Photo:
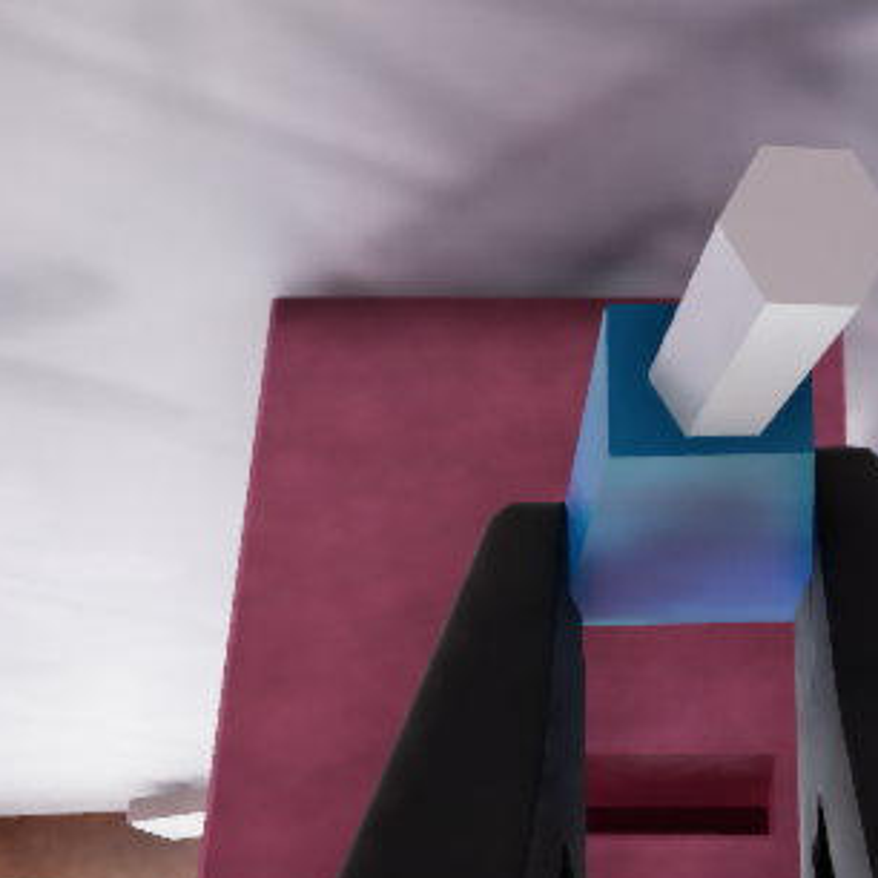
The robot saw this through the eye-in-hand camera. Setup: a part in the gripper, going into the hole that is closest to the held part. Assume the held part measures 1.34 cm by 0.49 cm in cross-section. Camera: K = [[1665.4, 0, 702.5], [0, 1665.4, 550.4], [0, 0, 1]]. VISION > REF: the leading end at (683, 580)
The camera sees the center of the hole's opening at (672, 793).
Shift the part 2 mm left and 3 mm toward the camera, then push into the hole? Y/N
No. Tilt the part's tail end 2.0° left and 14.1° away from the camera, pivoting on its leading end. Then make that move, and slide it straight in.
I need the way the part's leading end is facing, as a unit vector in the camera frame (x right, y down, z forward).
[-0.04, 0.17, 0.98]
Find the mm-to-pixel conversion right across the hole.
14.3
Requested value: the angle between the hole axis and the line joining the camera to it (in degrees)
15.7°
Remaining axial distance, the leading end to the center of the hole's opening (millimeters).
31 mm
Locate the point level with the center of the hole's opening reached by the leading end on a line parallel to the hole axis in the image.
(691, 747)
